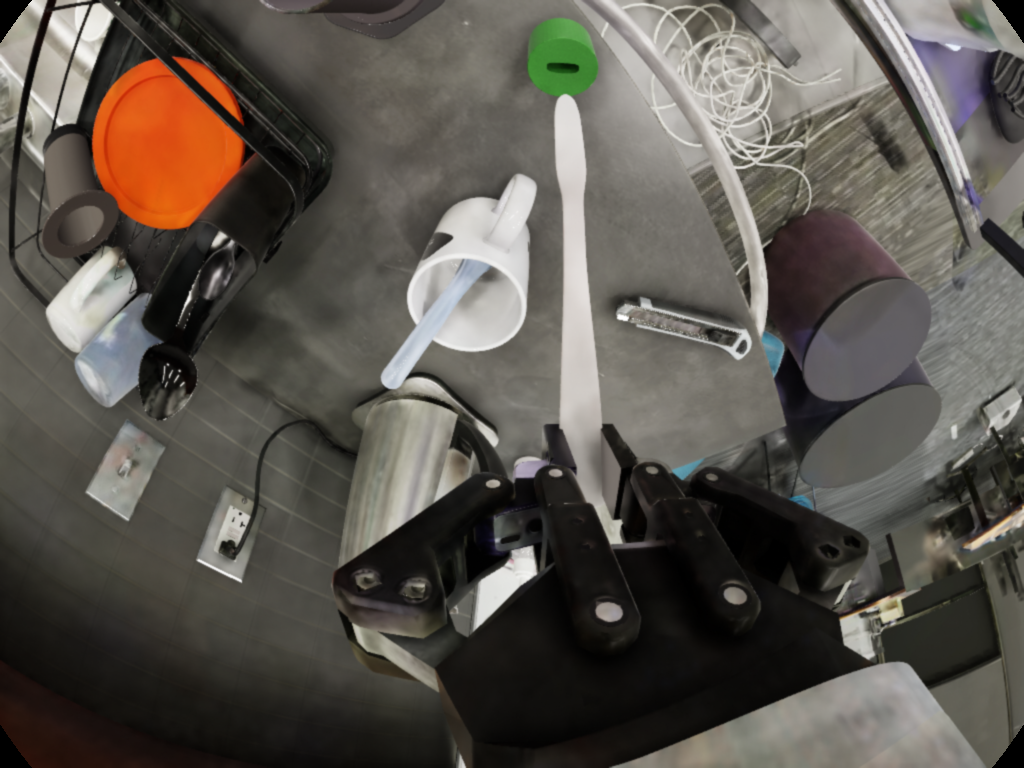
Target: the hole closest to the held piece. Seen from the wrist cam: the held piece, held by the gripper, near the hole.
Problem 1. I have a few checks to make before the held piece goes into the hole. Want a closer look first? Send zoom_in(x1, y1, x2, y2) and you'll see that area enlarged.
zoom_in(500, 50, 610, 160)
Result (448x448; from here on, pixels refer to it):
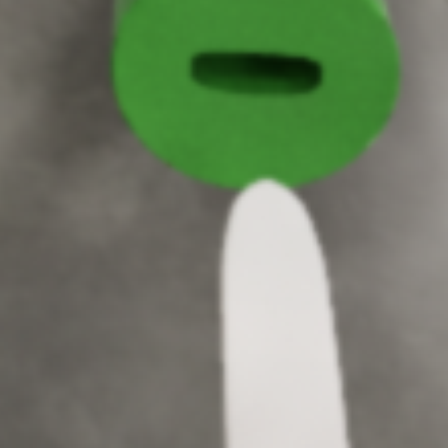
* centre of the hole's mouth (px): [256, 74]
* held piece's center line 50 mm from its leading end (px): [287, 417]
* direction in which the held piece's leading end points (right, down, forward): [0.02, -0.97, 0.24]
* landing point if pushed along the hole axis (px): [257, 97]
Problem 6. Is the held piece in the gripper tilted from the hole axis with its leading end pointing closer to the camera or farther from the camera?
closer
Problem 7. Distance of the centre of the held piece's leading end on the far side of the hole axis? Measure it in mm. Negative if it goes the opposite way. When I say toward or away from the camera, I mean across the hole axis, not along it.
4.3
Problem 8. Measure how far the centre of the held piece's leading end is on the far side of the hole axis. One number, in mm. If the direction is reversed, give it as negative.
4.3
